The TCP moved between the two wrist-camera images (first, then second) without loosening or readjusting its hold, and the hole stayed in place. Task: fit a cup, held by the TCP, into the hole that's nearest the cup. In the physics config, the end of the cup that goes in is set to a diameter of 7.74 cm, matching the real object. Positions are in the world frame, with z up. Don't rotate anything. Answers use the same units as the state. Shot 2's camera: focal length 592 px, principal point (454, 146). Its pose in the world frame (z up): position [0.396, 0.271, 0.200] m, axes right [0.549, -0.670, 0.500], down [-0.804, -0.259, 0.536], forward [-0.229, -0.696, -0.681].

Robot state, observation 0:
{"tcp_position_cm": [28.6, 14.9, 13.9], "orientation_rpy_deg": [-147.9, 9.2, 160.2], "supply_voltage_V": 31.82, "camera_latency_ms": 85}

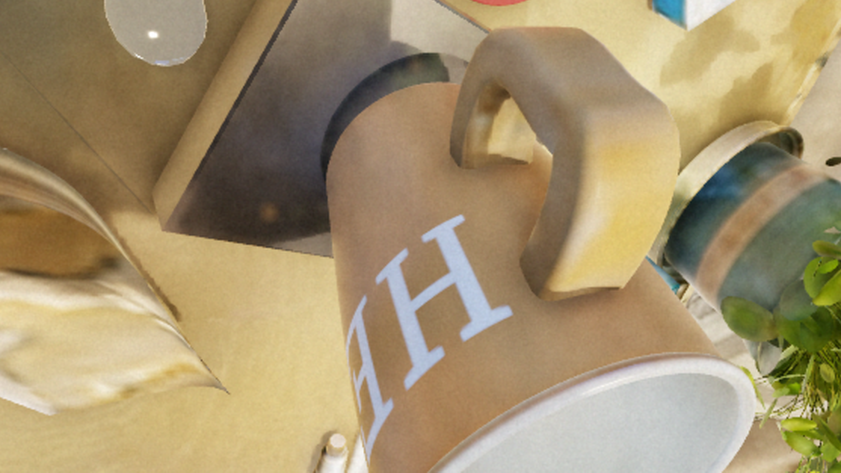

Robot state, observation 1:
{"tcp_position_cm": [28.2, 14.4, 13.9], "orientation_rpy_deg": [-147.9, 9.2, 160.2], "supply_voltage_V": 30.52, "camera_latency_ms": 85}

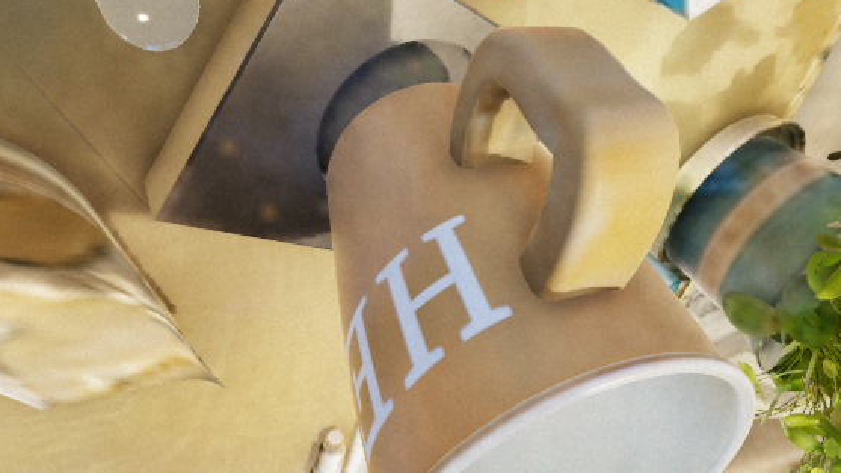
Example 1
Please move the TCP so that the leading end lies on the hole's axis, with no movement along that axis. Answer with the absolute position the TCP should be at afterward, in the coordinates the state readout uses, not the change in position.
[28.8, 14.5, 13.9]
